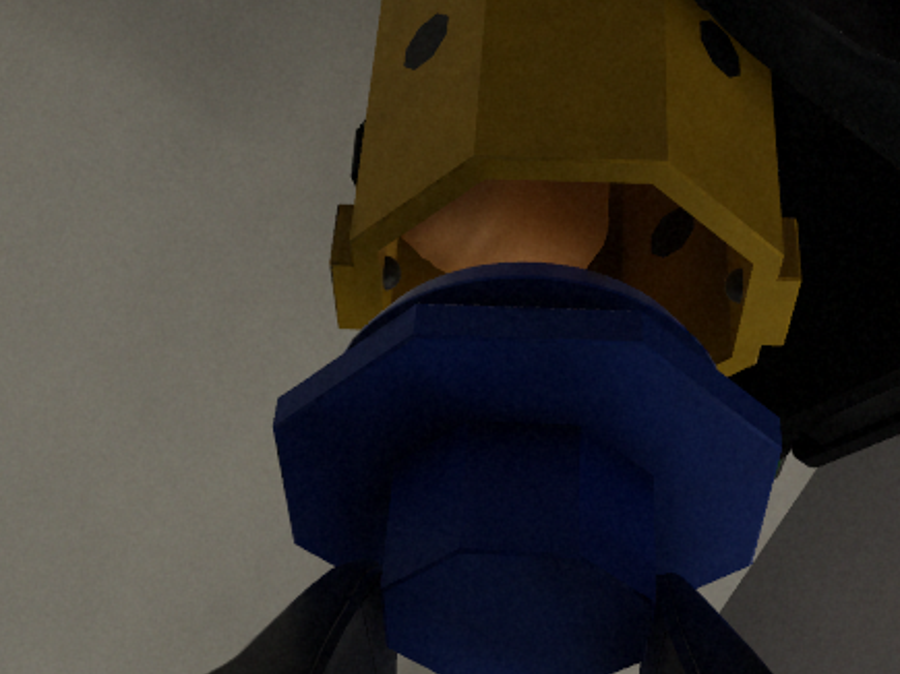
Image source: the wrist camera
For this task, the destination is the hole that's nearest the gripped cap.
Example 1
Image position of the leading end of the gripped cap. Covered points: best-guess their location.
(527, 380)

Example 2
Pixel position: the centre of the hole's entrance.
(560, 305)

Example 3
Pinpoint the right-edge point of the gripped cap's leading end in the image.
(707, 387)

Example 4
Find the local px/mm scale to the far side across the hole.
5.6

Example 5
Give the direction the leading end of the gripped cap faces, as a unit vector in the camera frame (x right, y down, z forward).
[0.08, -0.79, 0.60]

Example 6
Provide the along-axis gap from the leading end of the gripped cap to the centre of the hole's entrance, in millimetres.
15.9 mm

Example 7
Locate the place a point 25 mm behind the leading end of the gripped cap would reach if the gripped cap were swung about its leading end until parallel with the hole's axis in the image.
(517, 600)

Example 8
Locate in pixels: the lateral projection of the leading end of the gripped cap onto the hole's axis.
(556, 424)

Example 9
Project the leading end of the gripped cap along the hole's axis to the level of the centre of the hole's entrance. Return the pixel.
(533, 260)

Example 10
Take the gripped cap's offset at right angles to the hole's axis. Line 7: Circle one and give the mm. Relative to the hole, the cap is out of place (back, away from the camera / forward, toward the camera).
Forward, toward the camera, 7.6 mm

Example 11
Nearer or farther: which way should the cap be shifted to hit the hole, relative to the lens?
Farther

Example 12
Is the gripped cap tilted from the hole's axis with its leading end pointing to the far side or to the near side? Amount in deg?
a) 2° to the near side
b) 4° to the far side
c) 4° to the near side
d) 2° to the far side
b

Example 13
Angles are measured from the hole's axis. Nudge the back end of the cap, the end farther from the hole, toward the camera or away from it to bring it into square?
Away from it

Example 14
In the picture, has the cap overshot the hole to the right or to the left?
It has overshot to the left.

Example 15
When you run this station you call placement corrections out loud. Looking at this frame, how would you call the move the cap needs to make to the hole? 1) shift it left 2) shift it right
2

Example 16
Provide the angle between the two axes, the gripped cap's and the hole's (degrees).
4°
